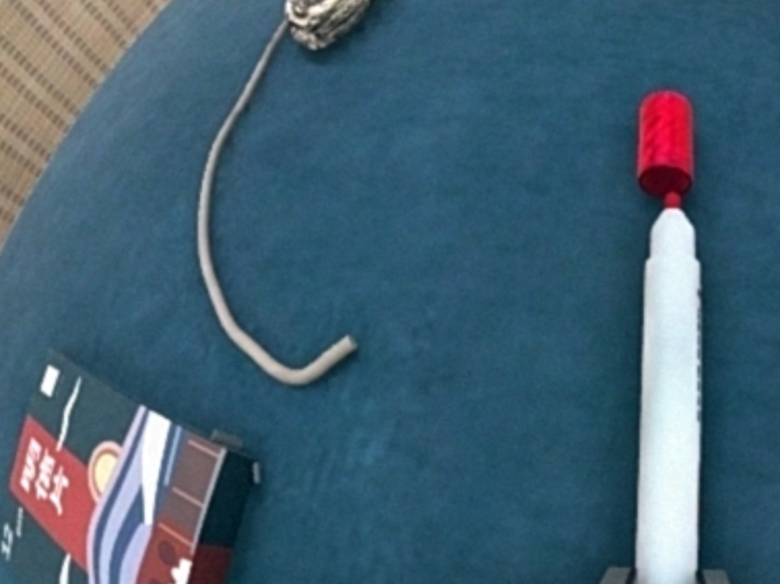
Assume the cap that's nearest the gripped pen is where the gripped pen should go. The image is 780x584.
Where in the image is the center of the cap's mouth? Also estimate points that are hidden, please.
[665, 182]
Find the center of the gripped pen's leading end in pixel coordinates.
[672, 194]
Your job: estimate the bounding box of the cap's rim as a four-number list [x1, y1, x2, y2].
[641, 168, 689, 196]
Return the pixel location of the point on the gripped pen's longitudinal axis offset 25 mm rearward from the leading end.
[672, 269]
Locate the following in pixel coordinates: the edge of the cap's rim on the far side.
[665, 196]
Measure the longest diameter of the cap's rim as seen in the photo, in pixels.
47
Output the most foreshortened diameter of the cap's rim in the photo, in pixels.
28
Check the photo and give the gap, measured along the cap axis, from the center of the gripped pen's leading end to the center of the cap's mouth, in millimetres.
3.1
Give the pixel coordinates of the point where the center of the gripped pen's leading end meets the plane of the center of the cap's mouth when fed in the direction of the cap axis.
[672, 185]
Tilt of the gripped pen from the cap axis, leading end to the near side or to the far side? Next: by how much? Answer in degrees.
1 deg to the far side
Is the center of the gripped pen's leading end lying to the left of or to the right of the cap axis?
Right
